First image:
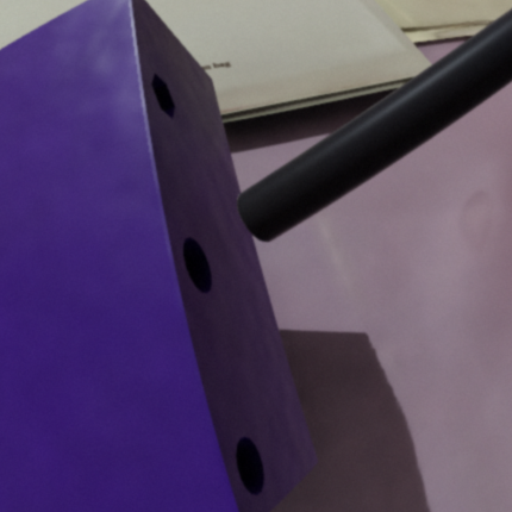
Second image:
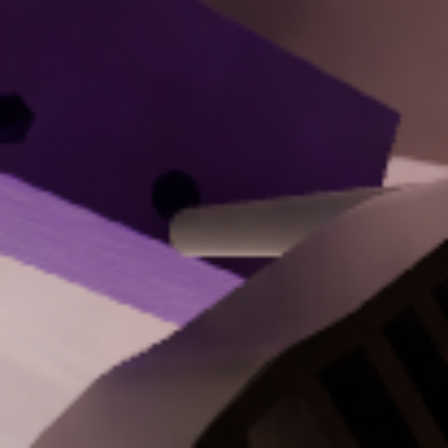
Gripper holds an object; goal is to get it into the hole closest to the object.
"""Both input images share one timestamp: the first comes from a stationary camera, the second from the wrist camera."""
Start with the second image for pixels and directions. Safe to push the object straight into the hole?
No. Tilt the object's rear end 12° farther from the camera, pivoting on its leading end. Move the object 6.4 mm up in the image and 5.8 mm farther from the camera. Then slide it straight in.

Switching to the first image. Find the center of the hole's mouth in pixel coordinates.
(197, 265)

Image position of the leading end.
(250, 220)

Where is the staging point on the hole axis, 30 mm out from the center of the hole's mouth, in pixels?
(377, 201)

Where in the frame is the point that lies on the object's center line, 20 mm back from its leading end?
(372, 142)

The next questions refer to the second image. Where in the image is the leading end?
(190, 232)

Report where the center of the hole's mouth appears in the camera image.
(176, 196)

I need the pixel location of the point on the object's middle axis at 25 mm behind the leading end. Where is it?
(241, 229)

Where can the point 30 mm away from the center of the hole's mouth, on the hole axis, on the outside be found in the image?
(268, 174)

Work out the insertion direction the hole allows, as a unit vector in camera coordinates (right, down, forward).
[-0.60, 0.20, 0.78]

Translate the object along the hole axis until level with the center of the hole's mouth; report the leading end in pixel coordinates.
(154, 239)

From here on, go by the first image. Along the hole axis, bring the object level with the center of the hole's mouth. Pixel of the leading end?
(170, 247)
